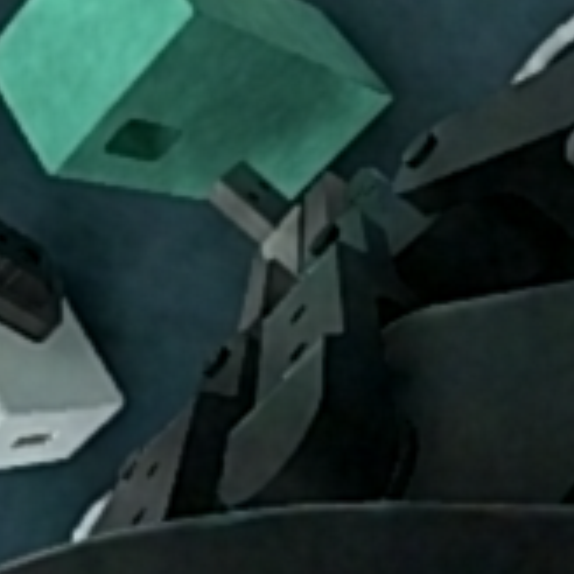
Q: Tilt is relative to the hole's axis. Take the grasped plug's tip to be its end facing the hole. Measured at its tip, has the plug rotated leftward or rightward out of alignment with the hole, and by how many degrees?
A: Leftward, 14.0°
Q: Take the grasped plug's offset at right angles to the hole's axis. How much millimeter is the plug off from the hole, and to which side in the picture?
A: 8 mm to the right
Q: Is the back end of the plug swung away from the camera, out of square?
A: Yes
